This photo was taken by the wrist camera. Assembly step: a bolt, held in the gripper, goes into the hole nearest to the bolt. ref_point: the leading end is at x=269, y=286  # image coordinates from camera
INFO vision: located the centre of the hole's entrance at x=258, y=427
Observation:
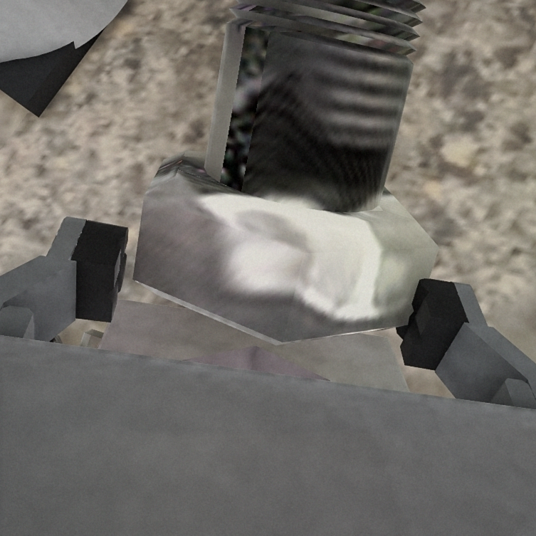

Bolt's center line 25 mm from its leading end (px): x=287, y=204
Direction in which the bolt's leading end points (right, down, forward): [-0.19, 0.91, 0.36]
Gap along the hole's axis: 37.6 mm
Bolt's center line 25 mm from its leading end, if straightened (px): x=286, y=206
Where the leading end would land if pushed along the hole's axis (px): x=247, y=390

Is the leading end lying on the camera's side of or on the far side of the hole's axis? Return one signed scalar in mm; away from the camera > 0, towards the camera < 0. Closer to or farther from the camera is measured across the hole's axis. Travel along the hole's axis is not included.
15.7

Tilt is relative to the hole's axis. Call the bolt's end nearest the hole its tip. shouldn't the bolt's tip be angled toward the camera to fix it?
no

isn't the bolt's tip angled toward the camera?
yes

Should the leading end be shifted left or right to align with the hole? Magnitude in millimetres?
5.5 mm right
